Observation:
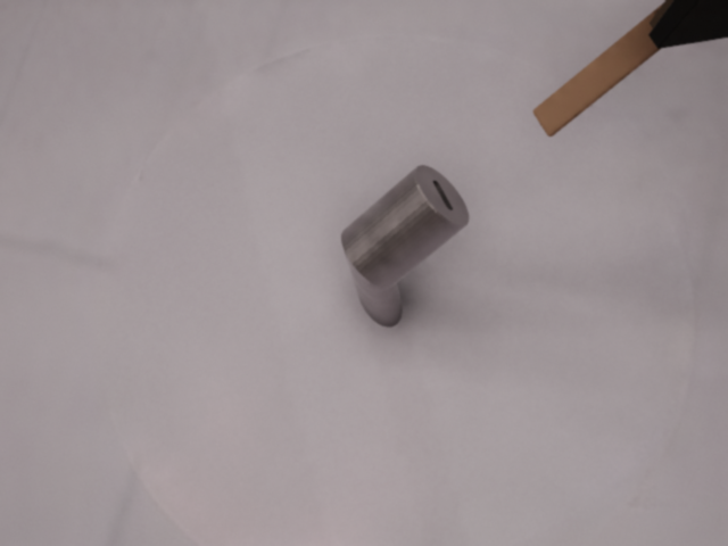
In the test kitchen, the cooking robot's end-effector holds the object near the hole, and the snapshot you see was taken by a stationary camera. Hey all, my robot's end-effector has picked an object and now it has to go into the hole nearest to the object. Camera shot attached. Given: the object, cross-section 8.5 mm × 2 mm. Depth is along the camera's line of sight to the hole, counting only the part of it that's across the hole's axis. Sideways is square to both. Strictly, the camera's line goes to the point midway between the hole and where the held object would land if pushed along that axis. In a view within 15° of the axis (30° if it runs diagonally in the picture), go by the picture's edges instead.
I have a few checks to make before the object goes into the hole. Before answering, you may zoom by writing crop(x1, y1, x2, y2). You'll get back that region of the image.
crop(370, 0, 650, 280)
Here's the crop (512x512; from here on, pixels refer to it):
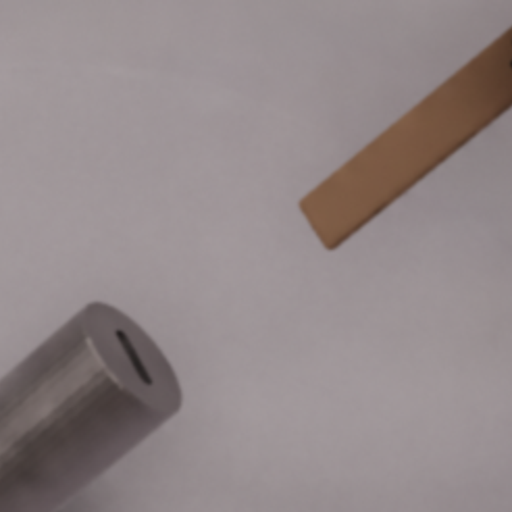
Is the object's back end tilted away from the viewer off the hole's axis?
Yes
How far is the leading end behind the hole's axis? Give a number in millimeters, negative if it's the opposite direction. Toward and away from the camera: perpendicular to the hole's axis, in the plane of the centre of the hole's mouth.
+4.4
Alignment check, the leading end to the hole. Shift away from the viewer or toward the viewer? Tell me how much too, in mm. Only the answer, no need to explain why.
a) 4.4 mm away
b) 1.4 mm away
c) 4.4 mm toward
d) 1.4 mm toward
c
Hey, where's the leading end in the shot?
(312, 228)
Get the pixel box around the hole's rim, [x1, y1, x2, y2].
[115, 330, 151, 384]
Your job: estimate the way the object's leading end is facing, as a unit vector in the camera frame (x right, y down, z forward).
[-0.71, 0.58, 0.40]
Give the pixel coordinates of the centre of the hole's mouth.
(133, 357)
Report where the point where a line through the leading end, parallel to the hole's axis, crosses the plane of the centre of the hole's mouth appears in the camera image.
(153, 361)
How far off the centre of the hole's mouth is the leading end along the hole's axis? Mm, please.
29.5 mm
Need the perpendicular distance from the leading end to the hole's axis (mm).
4.9
